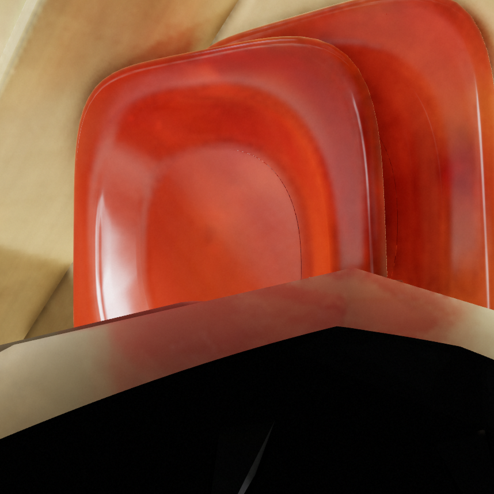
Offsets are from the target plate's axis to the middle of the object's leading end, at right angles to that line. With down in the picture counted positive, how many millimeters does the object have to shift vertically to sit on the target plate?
-12.5 mm

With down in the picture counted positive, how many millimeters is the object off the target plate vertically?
12.5 mm

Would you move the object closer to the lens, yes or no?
Yes

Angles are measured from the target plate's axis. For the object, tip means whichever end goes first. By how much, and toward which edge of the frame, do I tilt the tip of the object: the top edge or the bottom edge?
6° toward the bottom edge

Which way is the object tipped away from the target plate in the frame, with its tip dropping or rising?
rising

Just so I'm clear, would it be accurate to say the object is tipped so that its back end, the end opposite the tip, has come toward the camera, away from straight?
Yes

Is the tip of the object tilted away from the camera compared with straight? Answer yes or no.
yes

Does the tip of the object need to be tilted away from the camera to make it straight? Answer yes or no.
no
